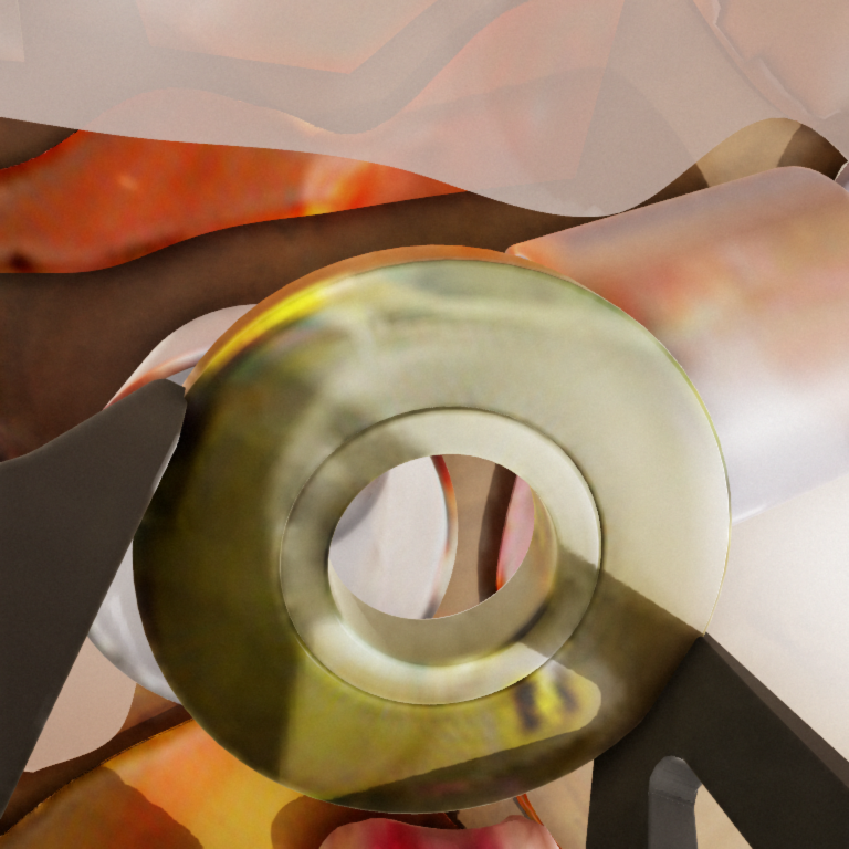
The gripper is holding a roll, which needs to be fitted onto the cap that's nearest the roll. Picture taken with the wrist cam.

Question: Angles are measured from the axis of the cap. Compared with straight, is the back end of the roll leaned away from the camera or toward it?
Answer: Away from the camera

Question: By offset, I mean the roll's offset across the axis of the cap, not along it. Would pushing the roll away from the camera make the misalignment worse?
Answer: No

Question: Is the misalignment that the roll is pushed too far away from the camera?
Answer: No

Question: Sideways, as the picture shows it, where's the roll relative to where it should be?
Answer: Too far right
